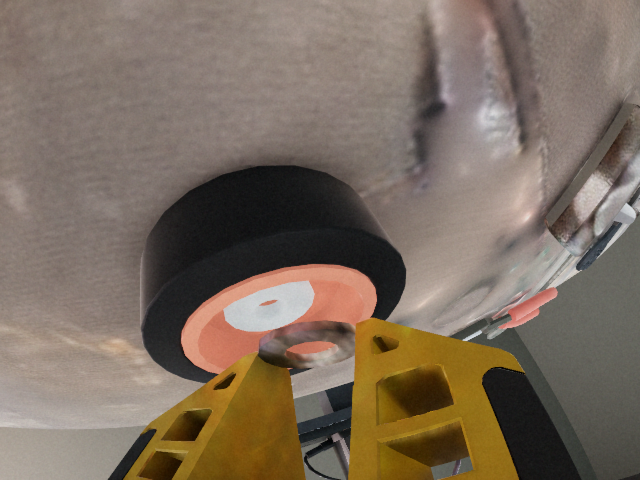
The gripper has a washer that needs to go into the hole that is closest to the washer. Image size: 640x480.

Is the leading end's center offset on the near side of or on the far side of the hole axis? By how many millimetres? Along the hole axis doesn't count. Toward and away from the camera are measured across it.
Far side, 1 mm

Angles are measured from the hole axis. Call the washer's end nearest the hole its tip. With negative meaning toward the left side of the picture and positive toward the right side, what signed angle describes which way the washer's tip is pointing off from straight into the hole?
+13°

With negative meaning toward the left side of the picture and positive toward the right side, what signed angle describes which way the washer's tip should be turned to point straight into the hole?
-13°

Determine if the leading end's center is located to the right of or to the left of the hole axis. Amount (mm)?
Right, 6 mm
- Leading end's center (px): (310, 344)
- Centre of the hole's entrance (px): (283, 336)
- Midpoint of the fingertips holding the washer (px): (315, 347)
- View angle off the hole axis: 66 degrees
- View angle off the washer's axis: 68 degrees
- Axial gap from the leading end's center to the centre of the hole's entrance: 4 mm
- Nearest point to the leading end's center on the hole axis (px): (288, 350)
